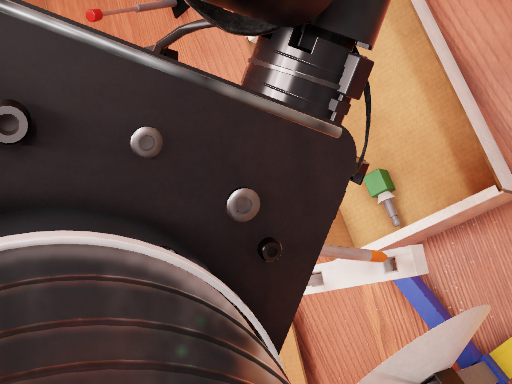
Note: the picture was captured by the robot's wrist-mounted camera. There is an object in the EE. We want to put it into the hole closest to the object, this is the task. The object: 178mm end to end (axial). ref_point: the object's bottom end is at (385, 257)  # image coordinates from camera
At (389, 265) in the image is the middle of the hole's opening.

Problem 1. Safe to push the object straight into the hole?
Not yet. Swing the object's back end 6 degrees toward the bottom of the picture and 8 degrees to the near side, pivoting on its leading end. Move the object 4 mm toward the bottom of the picture. Then guide it straight in.
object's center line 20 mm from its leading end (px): (359, 254)
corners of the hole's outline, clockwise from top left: (381, 259), (394, 257), (397, 270), (384, 273)
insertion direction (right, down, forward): [0.61, 0.06, 0.79]
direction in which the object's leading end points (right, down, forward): [0.71, 0.14, 0.69]
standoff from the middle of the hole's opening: 4 mm
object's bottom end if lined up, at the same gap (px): (385, 265)
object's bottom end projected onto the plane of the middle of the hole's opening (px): (389, 257)
